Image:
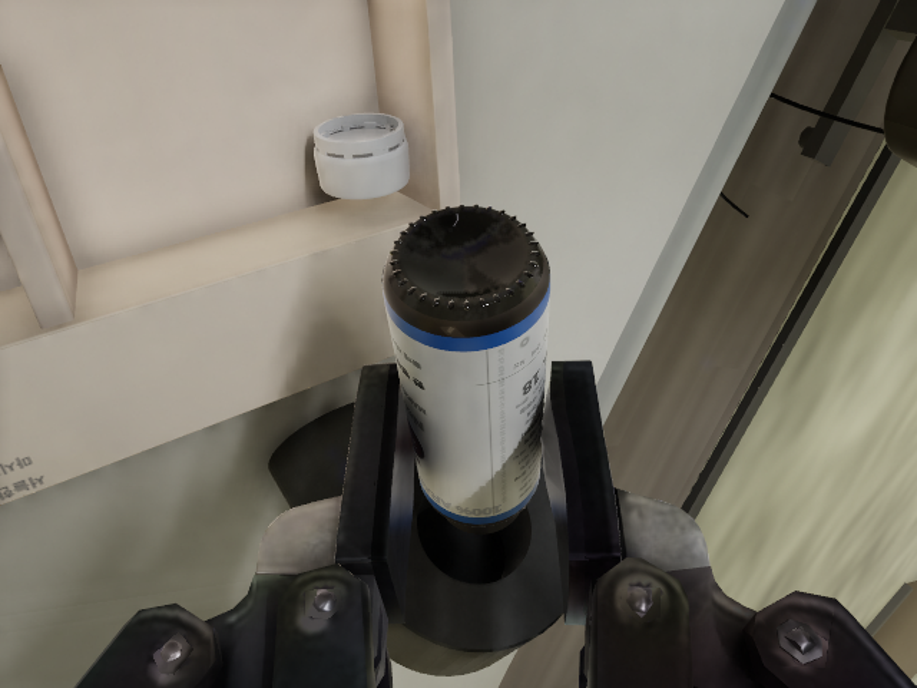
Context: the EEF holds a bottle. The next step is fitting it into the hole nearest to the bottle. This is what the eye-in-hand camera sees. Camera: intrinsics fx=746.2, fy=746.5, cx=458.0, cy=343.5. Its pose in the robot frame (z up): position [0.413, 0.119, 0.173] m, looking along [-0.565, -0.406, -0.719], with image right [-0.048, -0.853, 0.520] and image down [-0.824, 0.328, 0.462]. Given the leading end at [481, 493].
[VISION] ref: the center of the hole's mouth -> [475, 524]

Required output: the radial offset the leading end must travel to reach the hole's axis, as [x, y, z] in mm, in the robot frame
[-1.8, 1.7, 3.3]
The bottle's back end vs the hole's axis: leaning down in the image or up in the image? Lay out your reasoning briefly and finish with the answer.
Leading end at [481, 493]
50 mm back along its center line: [470, 344]
If it were straight, that would be at [554, 383]
The difference has a component of 37.8 px up in the image
At about 5.55 px/mm, that's 37.8 / 5.55 = 6.8 mm
Its back end leans asin(6.8 / 50) = 8° that way, so its leading end points down in the image
Answer: up
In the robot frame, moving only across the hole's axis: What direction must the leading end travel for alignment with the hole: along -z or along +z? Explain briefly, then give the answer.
Move right ≈ 0.4 mm, along [-0.23, -0.87, 0.43]
Move down in the image ≈ 4.1 mm, along [-0.41, 0.49, 0.77]
z: 0.4 × 0.43 + 4.1 × 0.77 = 3.3 mm
Answer: +z
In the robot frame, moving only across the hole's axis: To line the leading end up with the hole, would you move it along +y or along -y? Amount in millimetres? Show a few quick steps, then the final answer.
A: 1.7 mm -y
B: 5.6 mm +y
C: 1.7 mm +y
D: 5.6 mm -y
Move right ≈ 0.4 mm, along [-0.23, -0.87, 0.43]
Move down in the image ≈ 4.1 mm, along [-0.41, 0.49, 0.77]
y: 0.4 × -0.87 + 4.1 × 0.49 = 1.7 mm
Answer: C
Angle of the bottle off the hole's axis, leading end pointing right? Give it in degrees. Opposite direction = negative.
15
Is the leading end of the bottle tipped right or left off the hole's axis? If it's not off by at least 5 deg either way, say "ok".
right
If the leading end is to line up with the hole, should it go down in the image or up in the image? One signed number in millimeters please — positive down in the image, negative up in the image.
4.1
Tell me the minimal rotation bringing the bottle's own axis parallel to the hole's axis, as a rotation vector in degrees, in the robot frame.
[4, -14, -8]
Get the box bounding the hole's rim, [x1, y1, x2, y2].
[416, 468, 531, 584]
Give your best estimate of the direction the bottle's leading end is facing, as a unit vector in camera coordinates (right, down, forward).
[0.06, 0.63, 0.77]
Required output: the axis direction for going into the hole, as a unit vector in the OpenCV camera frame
[-0.20, 0.51, 0.84]
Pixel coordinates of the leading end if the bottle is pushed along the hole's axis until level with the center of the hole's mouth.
[473, 505]
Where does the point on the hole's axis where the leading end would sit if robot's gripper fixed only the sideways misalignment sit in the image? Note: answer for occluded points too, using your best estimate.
[482, 513]
